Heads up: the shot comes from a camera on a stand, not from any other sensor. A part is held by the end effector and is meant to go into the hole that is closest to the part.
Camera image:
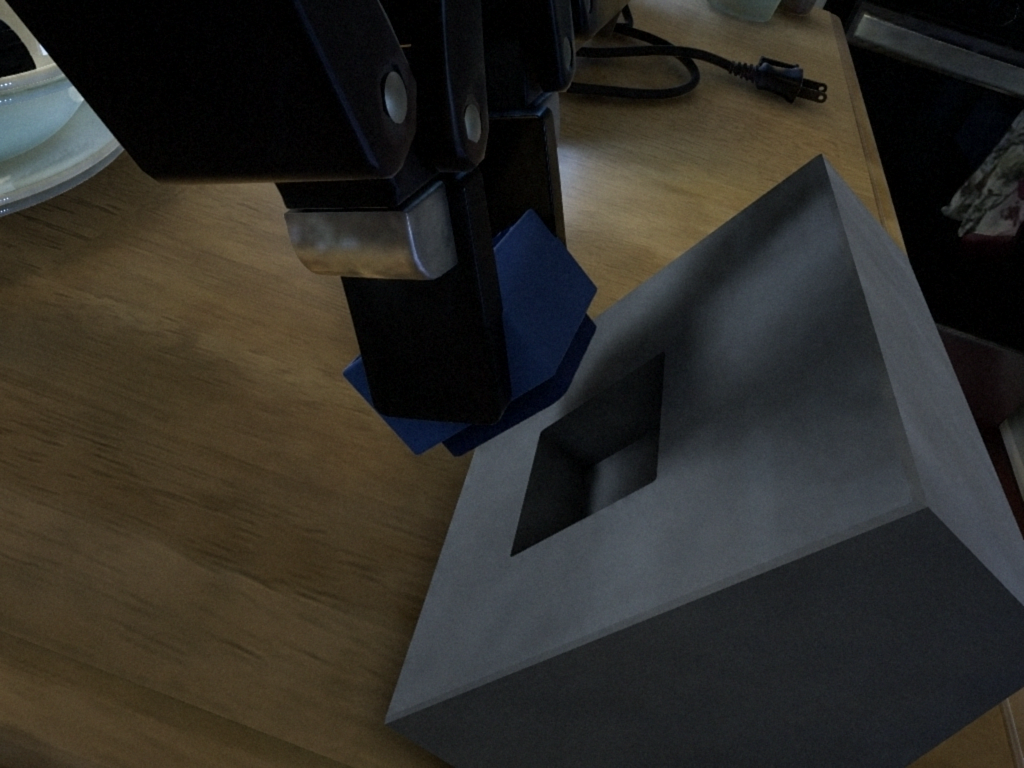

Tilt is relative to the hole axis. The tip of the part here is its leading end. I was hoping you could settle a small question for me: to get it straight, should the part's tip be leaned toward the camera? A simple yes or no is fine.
No
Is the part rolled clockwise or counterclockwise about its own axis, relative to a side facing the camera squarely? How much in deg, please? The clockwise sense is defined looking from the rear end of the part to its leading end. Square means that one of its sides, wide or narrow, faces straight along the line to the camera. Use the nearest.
Clockwise, 33 degrees
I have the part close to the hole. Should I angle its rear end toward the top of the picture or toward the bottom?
Bottom
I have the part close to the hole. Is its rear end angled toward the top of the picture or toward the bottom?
Top
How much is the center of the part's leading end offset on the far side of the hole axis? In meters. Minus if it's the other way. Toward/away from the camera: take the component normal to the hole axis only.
0.005
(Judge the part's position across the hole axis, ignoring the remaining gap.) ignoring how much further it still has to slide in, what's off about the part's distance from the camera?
it's too far
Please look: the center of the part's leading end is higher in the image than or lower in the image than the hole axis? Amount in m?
Higher, 0.001 m
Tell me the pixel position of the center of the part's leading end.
(527, 390)
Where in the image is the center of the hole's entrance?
(589, 451)
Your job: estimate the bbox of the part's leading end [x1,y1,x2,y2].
[449, 321, 601, 463]
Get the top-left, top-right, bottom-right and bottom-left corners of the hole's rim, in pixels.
(540, 431), (665, 350), (656, 480), (509, 558)
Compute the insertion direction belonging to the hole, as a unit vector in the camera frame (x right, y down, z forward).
[0.72, 0.62, 0.32]
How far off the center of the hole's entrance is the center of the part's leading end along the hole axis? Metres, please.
0.015 m
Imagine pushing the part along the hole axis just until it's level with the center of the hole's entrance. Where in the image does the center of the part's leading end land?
(584, 439)
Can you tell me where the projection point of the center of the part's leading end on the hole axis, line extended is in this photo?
(530, 401)
